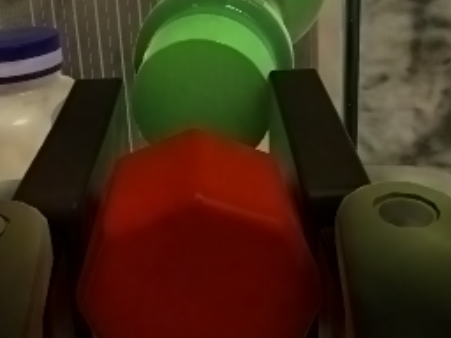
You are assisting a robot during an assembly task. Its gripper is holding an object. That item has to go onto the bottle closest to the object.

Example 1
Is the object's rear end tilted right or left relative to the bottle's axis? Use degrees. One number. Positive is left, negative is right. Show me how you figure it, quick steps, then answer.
Leading end at x=199, y=227
10 mm back along its center line: x=199, y=284
If it were straight, that would be at x=186, y=284
The difference has a component of 12.4 px right
At about 10.04 px/mm, that's 12.4 / 10.04 = 1.2 mm
Its rear end leans asin(1.2 / 10) = 7° that way, so its leading end points left
Answer: -7
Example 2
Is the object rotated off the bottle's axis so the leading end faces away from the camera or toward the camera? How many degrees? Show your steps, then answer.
Leading end at x=199, y=227
10 mm back along its center line: x=199, y=284
If it were straight, that would be at x=186, y=284
The difference has a component of 3.5 px toward the camera
At about 8.3 px/mm, that's 3.5 / 8.3 = 0.4 mm
Its rear end leans asin(0.4 / 10) = 2° that way, so its leading end points away from the camera
Answer: away, 2 deg
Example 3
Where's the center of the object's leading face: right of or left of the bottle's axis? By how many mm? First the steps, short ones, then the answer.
Leading end at x=199, y=227, bottle at x=200, y=106
Gap along the axis ≈ 28.2 mm
Pushed straight on, it lands at x=222, y=120
Its miss has a component of 24.9 px right
Scale that way ≈ 6.54 px/mm
Offset = 24.9 / 6.54 = 3.8 mm
Answer: right, 3.8 mm
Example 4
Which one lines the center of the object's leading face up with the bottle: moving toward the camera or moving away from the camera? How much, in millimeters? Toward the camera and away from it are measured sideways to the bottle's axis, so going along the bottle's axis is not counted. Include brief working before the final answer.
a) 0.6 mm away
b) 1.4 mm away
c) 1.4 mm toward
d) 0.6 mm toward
Leading end at x=199, y=227, bottle at x=200, y=106
Gap along the axis ≈ 28.2 mm
Pushed straight on, it lands at x=222, y=120
Its miss has a component of 8.6 px away from the camera
Scale that way ≈ 5.94 px/mm
Offset = 8.6 / 5.94 = 1.4 mm
Answer: c
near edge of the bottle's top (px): x=217, y=40
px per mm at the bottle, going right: 6.5
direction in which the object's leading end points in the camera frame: [-0.02, -0.30, 0.95]
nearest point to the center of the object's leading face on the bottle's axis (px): x=169, y=207
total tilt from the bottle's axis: 8 deg
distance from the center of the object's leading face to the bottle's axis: 4.1 mm
